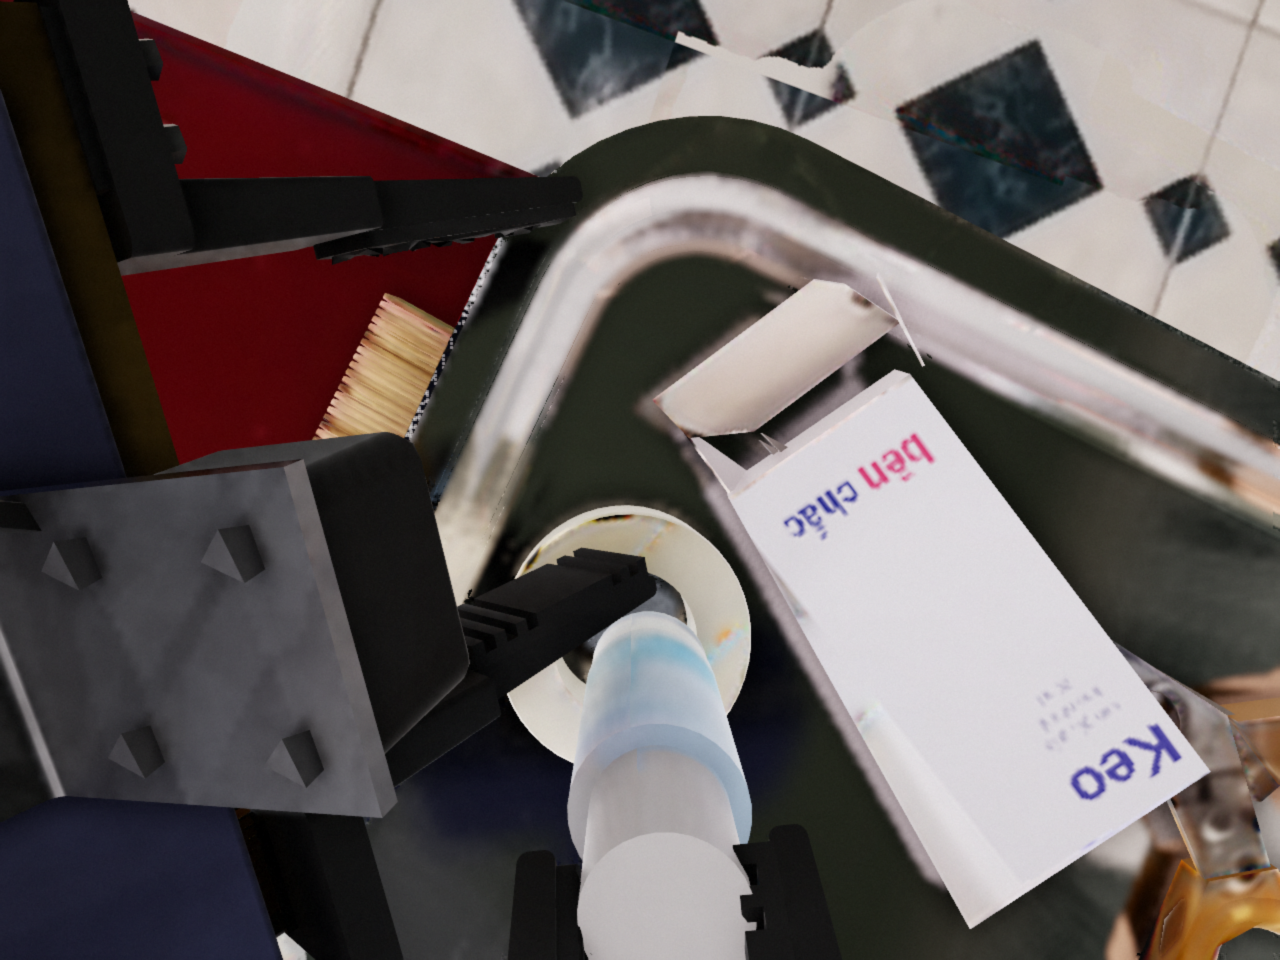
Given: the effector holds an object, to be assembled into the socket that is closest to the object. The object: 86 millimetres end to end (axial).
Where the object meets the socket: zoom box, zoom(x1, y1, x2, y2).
zoom(510, 470, 900, 860)
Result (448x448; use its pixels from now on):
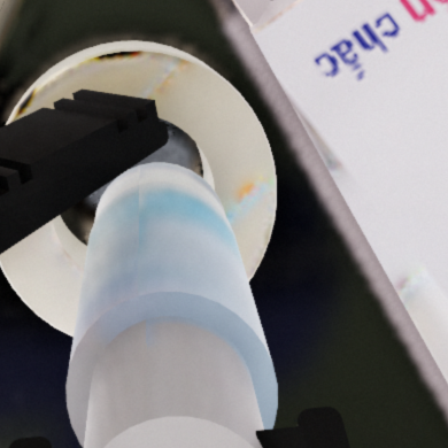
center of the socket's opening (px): (132, 199)
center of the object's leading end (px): (160, 227)
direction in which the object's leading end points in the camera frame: [-0.01, -0.07, 1.00]
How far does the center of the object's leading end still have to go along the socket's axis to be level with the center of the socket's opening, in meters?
Unclear when looking along the axis: about 0.0000 to 0.0170 m. A look from the side would settle it.
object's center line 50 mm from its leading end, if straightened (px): (196, 338)
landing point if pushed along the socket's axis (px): (159, 223)
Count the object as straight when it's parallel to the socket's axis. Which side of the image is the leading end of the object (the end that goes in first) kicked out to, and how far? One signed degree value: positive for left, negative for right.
-4°
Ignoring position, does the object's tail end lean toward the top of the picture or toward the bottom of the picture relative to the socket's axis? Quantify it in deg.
down, 1°
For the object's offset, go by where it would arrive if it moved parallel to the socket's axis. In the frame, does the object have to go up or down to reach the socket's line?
It has to go up in the frame.
